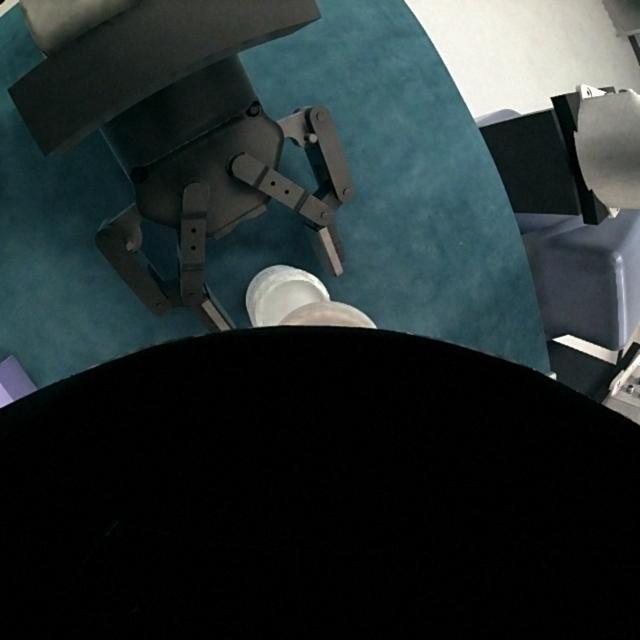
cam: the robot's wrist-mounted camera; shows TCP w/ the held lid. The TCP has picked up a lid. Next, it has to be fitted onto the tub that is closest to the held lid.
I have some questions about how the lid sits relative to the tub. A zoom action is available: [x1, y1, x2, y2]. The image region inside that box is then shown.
[210, 220, 420, 430]
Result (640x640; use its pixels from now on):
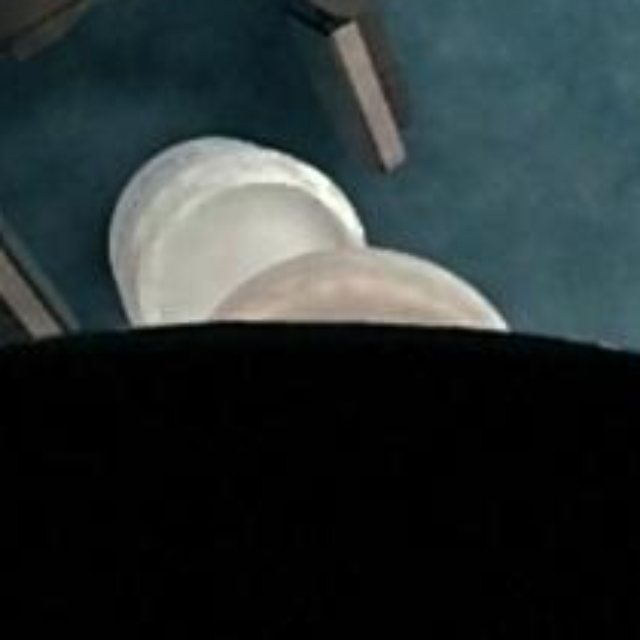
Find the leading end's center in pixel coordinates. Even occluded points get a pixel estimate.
[354, 418]
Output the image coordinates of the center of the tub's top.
[260, 288]
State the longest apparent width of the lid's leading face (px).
353 px
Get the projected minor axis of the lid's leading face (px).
319 px
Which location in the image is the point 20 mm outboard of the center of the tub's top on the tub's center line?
[289, 316]
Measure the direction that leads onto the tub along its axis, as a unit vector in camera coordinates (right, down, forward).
[-0.31, -0.25, 0.92]
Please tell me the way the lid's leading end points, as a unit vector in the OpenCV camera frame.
[0.02, -0.32, 0.95]
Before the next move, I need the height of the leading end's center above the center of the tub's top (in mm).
40 mm
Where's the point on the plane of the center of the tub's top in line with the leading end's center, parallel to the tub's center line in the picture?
[287, 345]
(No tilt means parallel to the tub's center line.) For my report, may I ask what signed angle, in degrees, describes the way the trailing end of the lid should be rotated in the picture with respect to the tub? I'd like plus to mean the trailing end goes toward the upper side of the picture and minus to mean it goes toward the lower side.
+4°
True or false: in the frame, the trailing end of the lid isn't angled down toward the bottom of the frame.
False
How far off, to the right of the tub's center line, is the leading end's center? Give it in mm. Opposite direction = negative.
5
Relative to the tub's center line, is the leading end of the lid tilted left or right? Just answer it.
Right
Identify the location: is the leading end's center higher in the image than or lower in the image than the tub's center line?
Lower
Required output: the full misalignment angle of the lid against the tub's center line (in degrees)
19 deg
